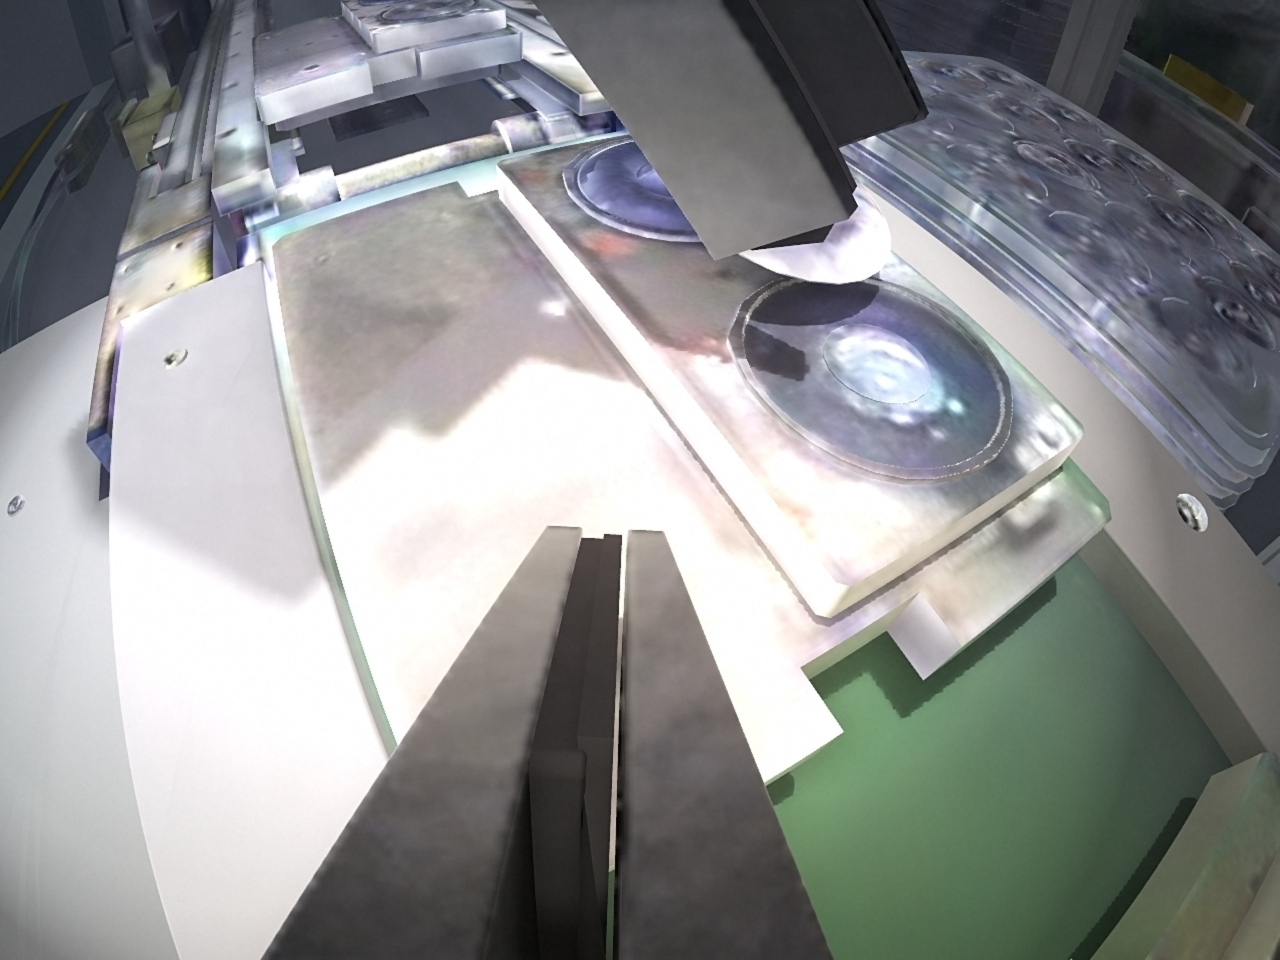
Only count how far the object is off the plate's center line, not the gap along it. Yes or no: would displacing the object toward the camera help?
Yes
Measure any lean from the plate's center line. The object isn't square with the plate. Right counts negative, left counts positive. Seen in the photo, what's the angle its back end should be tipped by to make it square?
13°
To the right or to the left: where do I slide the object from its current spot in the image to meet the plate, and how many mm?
To the left, 2.1 mm
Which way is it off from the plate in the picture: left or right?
Right
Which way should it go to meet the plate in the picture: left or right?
Left
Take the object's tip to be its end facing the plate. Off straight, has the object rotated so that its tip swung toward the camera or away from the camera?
Away from the camera
